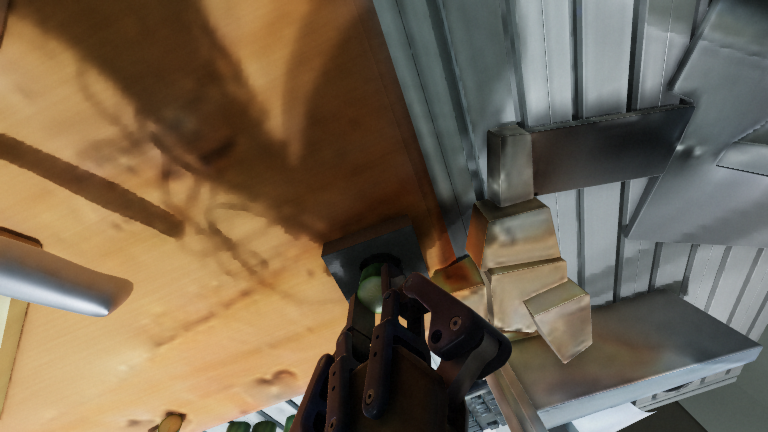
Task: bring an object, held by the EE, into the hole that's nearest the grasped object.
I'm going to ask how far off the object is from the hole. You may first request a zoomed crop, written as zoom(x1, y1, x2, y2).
zoom(340, 240, 440, 340)
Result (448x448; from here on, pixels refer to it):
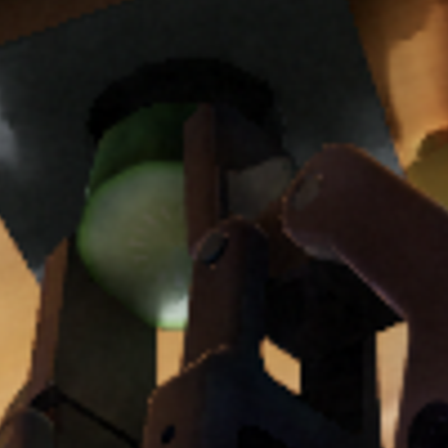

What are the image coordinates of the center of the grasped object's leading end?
(182, 183)

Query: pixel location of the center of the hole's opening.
(183, 139)

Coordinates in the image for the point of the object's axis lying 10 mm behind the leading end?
(179, 213)

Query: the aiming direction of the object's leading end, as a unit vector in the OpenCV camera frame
[0.05, -0.30, 0.95]

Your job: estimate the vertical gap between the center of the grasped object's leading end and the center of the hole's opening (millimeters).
6.7

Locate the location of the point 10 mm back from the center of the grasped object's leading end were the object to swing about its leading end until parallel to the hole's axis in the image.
(187, 220)

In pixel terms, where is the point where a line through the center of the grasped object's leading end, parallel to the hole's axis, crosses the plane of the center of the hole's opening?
(178, 161)

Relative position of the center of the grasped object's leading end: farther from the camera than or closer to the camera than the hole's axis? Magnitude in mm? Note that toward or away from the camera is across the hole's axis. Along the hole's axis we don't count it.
5.2 mm farther

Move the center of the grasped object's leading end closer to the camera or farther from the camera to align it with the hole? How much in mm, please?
5.2 mm closer

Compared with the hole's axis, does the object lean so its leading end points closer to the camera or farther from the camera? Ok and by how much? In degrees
11° farther

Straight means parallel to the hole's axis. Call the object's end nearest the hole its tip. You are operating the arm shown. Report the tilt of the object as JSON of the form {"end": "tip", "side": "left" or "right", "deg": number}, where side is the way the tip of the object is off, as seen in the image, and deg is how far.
{"end": "tip", "side": "right", "deg": 8}

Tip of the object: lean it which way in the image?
Left
